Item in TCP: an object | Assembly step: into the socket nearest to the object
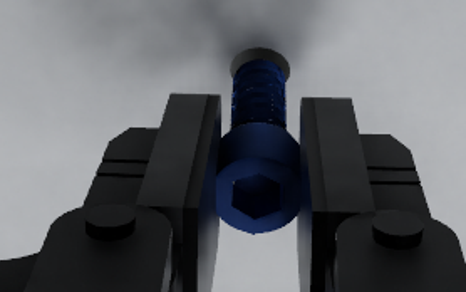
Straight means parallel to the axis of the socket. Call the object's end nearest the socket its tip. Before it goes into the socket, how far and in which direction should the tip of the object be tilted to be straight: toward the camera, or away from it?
11° toward the camera
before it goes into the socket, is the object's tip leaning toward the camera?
no
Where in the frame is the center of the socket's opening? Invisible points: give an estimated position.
(259, 70)
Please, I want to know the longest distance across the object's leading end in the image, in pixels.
53
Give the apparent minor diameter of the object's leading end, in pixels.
45
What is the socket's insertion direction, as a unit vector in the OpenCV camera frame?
[0.04, -0.56, 0.83]
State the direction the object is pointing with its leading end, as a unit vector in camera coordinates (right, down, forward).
[0.01, -0.39, 0.92]
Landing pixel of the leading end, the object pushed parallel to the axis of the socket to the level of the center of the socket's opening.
(259, 71)
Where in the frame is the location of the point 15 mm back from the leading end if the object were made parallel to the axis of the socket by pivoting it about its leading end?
(255, 153)
